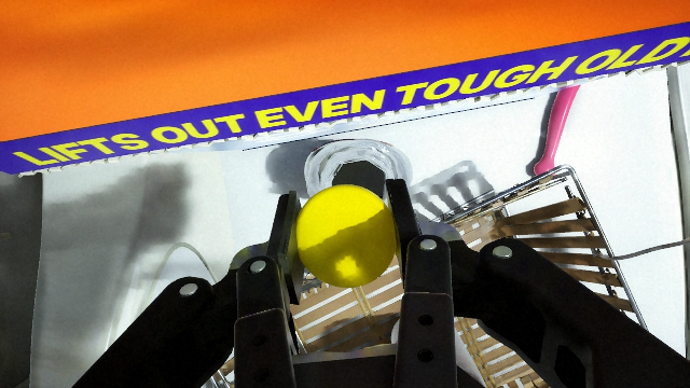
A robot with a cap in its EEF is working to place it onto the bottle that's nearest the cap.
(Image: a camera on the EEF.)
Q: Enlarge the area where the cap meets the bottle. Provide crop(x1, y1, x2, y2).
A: crop(260, 120, 470, 330)
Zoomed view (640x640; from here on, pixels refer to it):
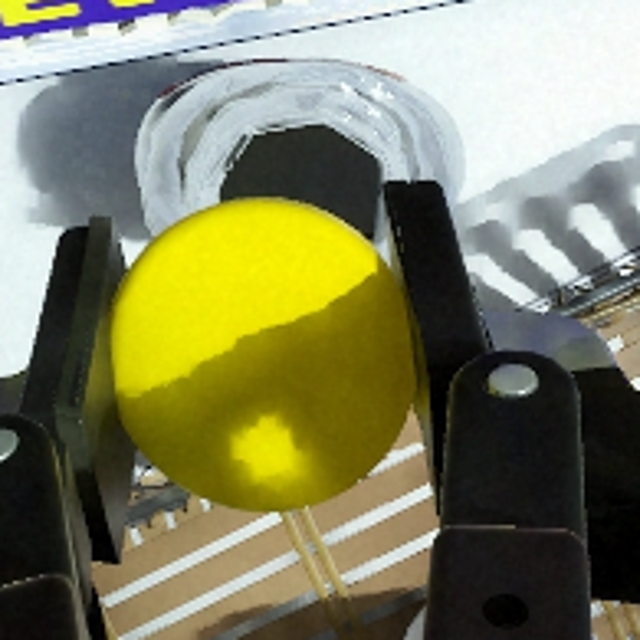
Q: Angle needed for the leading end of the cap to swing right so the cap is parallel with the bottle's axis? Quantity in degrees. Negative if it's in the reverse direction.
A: -1
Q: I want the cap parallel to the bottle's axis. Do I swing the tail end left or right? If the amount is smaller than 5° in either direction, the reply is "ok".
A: ok
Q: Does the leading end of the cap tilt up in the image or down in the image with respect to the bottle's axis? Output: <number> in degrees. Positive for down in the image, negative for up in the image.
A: 6
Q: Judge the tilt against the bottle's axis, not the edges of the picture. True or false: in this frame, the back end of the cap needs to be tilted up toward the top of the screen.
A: False
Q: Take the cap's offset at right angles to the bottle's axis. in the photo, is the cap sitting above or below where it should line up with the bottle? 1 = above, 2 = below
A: 2
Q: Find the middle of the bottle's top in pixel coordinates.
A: [303, 216]
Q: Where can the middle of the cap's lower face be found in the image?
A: [266, 342]
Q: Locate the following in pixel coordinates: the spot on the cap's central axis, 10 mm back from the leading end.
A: [261, 350]
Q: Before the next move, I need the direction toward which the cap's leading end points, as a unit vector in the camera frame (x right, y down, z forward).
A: [0.06, 0.00, 1.00]
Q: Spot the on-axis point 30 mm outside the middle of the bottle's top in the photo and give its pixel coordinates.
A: [301, 241]
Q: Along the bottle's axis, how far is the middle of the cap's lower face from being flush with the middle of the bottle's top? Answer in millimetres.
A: Unclear from nearly end-on: about 15 to 35 mm. A side view would settle it.
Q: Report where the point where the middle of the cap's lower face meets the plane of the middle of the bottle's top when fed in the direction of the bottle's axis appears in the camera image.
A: [274, 303]
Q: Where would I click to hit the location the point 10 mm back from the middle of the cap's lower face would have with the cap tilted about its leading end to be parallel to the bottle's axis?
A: [263, 359]
